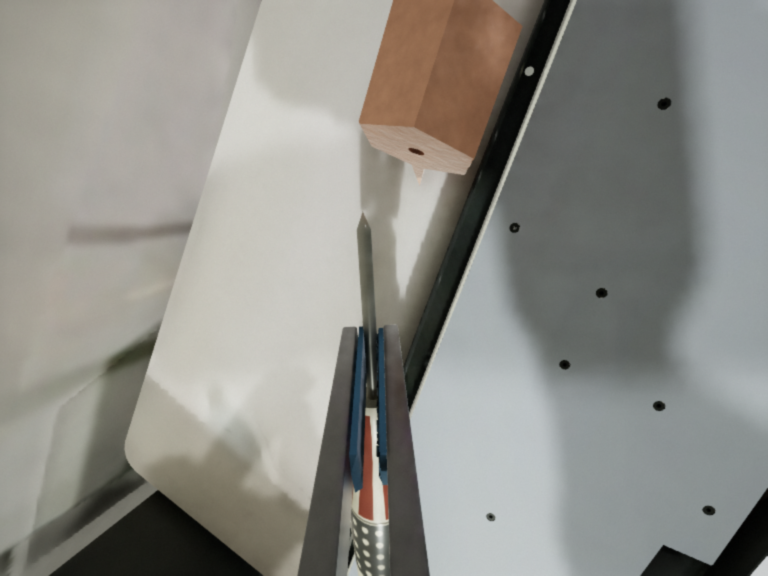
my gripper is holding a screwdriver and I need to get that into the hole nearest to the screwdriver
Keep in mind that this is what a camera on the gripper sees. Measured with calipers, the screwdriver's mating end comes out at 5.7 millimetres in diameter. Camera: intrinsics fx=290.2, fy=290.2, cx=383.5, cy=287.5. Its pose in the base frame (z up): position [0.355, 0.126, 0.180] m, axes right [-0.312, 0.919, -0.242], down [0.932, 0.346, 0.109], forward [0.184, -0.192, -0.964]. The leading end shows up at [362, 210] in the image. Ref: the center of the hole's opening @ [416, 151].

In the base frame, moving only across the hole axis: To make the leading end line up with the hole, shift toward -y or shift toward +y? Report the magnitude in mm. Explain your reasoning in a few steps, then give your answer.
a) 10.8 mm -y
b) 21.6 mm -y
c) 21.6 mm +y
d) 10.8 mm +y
Move to the right ≈ 12.5 mm, along [0.00, 0.96, -0.29]
Move away from the viewer ≈ 4.1 mm, along [0.00, -0.29, -0.96]
y: 12.5 × 0.96 + 4.1 × -0.29 = 10.8 mm
So: d
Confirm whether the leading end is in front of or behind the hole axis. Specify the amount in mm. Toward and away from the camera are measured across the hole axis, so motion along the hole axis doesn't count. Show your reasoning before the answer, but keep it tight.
Leading end at [362, 210], hole at [416, 151]
Gap along the axis ≈ 27.3 mm
Pushed straight in, it lands at [385, 136]
Its miss has a component of 3.3 px toward the viewer
Scale that way ≈ 0.8 px/mm
Offset = 3.3 / 0.8 = 4.1 mm
So: 4.1 mm in front
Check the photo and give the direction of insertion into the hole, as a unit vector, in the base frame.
[-1.00, 0.00, 0.00]
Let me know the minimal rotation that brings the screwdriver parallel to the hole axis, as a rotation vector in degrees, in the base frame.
[0, -7, -19]
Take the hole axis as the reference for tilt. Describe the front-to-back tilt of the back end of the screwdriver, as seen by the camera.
Leaning away from the camera
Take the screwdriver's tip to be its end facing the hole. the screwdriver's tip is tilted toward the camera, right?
yes
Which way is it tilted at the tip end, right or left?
left
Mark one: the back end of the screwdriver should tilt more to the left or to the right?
left
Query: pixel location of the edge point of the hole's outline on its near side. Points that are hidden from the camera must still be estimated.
[417, 149]
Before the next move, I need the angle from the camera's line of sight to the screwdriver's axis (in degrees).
88
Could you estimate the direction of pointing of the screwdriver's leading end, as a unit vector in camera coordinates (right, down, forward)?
[-0.04, -0.97, -0.23]
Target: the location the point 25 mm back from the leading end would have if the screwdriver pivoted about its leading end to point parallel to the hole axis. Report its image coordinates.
[343, 273]
